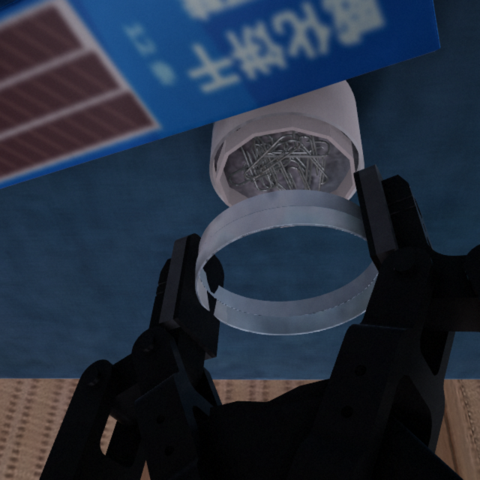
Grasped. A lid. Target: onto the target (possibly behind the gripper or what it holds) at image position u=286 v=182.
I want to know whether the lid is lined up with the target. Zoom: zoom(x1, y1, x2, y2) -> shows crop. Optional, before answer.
zoom(120, 40, 400, 320)
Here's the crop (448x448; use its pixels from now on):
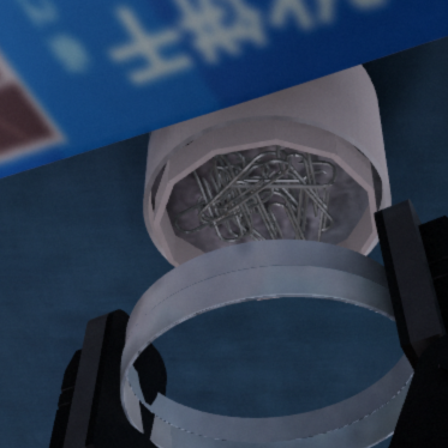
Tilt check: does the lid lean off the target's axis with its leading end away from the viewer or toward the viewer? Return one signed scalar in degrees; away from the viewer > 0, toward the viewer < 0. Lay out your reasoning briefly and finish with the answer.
If it were straight, the lid would be seen about 53° from end-on
It's seen about 52° from end-on
Its back end leans 53 - 52 = 1° toward the viewer, so its leading end points away from the viewer
So: 1
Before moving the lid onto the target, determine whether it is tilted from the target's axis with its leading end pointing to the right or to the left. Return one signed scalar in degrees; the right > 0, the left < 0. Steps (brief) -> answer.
Leading end at (269, 339)
10 mm back along its center line: (273, 380)
If it were straight, that would be at (270, 381)
The difference has a component of 3.3 px to the right
At about 5.24 px/mm, that's 3.3 / 5.24 = 0.6 mm
Its back end leans asin(0.6 / 10) = 3° that way, so its leading end points to the left
So: -3
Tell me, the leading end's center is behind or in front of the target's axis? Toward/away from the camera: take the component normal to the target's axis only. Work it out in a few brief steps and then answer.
Leading end at (269, 339), target at (266, 227)
Gap along the axis ≈ 34.1 mm
Pushed straight on, it lands at (266, 218)
Its miss has a component of 9.2 px toward the viewer
Scale that way ≈ 3.16 px/mm
Offset = 9.2 / 3.16 = 2.9 mm
So: In front
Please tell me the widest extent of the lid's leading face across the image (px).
290
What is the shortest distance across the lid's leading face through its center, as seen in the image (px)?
176
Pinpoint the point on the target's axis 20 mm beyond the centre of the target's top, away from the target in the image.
(267, 295)
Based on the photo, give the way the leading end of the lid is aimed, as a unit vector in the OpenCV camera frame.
[-0.03, -0.77, 0.63]
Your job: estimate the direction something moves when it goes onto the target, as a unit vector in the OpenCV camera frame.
[0.03, -0.78, 0.63]
